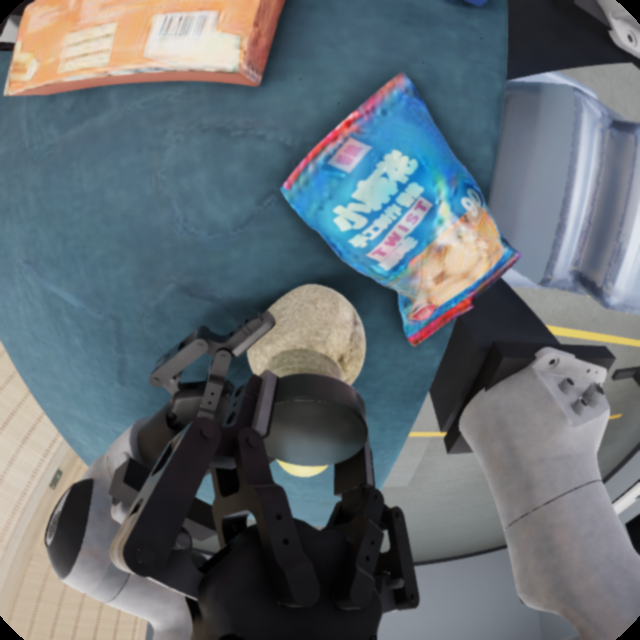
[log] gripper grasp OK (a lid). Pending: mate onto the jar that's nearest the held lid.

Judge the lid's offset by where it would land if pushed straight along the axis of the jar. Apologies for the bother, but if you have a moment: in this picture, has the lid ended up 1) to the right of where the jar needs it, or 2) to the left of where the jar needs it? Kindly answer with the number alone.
1
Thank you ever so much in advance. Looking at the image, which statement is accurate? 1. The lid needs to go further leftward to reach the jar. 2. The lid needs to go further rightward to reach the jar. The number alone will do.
1
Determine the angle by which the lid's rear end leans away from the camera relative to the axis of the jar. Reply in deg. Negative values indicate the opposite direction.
-1
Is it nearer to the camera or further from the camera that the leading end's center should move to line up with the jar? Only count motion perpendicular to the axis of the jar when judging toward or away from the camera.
further
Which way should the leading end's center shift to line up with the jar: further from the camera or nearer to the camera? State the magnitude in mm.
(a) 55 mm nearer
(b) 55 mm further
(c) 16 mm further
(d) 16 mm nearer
c
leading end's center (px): (310, 412)
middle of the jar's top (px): (300, 397)
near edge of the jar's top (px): (303, 366)
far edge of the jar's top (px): (298, 422)
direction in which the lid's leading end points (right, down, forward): [0.03, -0.53, 0.85]
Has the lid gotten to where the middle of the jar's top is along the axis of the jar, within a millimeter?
no
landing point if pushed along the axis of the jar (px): (312, 381)
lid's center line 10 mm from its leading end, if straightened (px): (308, 426)
